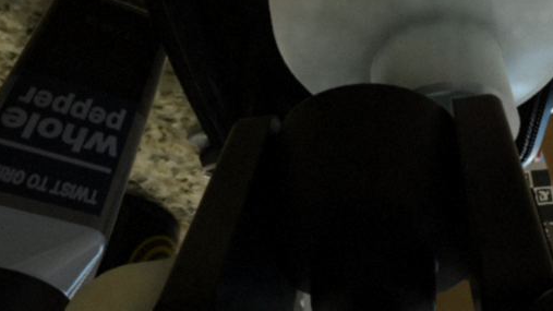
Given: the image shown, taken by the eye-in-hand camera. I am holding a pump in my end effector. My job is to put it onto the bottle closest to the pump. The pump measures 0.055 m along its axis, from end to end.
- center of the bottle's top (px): [445, 133]

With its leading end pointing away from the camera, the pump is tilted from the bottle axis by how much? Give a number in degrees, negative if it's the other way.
1

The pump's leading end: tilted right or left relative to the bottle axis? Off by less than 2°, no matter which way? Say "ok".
ok
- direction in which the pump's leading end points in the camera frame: [0.03, -0.73, 0.69]

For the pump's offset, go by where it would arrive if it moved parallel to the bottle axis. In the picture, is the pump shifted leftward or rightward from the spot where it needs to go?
It's shifted leftward.

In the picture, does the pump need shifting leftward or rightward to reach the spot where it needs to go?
It needs shifting rightward.
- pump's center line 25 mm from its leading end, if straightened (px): [372, 306]

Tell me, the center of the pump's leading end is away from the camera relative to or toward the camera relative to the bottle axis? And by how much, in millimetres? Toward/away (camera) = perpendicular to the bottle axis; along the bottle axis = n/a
toward, 7.1 mm

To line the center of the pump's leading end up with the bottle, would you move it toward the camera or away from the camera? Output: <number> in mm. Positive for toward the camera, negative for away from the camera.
-7.1
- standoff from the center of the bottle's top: 7.3 mm
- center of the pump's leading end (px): [367, 147]
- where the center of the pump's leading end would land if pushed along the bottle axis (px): [366, 112]
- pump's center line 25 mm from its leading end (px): [371, 304]
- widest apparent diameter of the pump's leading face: 184 px
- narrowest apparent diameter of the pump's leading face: 118 px
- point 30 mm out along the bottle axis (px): [472, 308]
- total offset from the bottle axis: 14.3 mm
